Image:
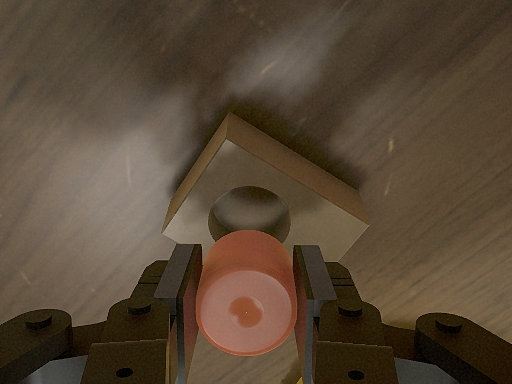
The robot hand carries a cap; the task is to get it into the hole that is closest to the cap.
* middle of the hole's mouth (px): [249, 223]
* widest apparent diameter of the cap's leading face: 91 px
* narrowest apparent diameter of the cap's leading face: 83 px
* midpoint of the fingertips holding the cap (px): [247, 286]
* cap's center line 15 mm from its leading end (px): [247, 295]
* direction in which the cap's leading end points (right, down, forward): [0.01, -0.27, 0.96]
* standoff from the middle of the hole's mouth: 25.9 mm
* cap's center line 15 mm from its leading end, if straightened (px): [247, 304]
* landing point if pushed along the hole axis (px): [249, 228]
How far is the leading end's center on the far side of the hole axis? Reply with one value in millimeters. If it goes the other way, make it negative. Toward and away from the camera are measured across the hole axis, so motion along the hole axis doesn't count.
2.0
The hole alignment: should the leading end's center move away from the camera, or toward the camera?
toward
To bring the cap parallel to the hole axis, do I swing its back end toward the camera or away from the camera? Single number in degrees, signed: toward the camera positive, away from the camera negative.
-11
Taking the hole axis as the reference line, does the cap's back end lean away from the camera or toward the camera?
toward
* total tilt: 11 degrees
